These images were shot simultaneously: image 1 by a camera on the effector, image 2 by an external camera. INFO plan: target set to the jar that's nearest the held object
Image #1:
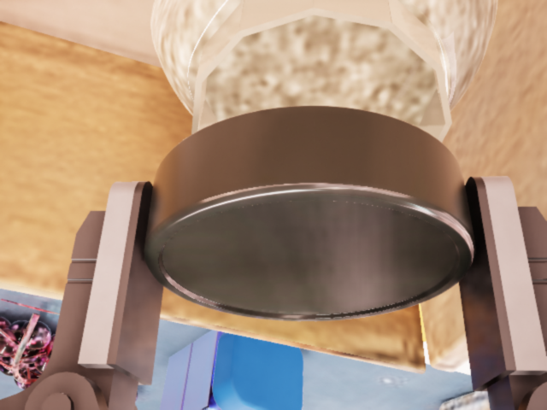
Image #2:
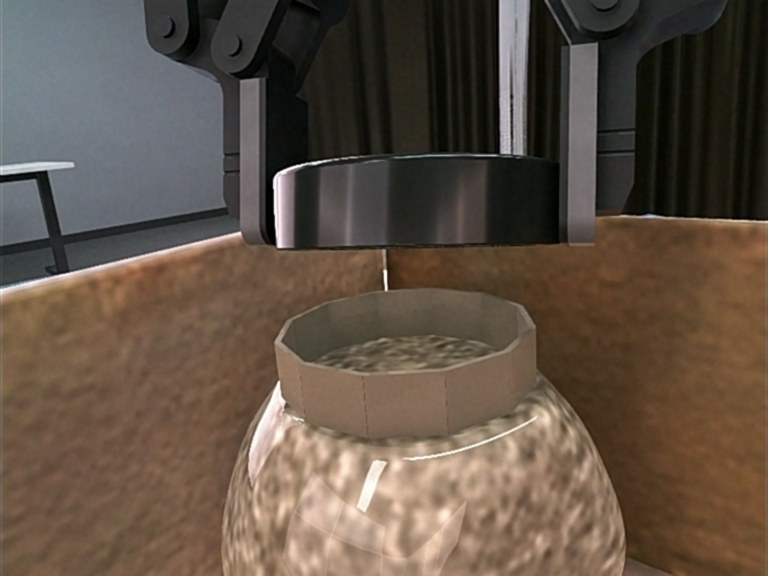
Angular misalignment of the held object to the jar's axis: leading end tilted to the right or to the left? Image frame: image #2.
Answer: Left
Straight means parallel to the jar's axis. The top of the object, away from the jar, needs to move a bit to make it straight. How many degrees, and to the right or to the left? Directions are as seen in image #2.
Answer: 2.7° to the left
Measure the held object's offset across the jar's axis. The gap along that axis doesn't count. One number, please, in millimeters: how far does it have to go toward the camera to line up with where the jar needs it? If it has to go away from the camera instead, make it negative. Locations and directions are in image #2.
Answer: +6 mm
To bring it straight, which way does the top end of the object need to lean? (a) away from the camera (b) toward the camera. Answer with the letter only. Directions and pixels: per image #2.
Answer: b
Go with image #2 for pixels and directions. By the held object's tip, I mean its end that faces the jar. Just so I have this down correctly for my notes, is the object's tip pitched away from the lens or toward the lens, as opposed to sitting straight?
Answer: Toward
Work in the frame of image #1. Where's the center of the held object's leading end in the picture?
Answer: (306,201)
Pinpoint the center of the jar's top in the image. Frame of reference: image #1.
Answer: (318,129)
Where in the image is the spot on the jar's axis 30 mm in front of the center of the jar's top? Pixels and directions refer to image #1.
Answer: (319,230)
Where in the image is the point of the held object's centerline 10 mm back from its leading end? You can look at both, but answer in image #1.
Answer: (306,243)
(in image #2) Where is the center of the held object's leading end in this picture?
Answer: (419,247)
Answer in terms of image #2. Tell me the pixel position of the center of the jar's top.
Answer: (403,322)
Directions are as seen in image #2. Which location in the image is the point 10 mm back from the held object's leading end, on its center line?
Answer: (418,204)
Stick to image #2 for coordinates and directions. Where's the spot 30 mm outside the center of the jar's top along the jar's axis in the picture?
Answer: (394,191)
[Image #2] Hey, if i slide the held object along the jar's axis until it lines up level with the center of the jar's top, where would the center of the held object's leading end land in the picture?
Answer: (423,313)
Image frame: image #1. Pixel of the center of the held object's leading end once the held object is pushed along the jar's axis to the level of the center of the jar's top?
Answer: (306,152)
